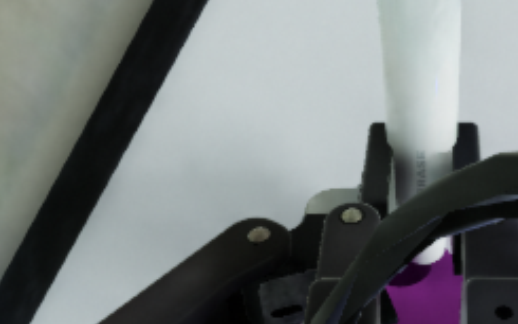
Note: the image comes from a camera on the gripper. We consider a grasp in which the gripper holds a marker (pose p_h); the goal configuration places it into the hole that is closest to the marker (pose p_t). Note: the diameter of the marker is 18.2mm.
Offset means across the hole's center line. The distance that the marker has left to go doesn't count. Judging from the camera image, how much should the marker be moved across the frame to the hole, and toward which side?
7.4 mm toward the left
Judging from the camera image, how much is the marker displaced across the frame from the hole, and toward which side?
7.4 mm toward the right
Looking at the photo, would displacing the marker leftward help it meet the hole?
Yes
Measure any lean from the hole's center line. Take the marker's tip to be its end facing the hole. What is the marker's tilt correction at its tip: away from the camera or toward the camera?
The tip needs 16° toward the camera.
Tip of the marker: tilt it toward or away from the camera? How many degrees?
Toward, 16°
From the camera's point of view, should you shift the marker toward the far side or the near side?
The near side
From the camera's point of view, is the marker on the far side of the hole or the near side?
The far side
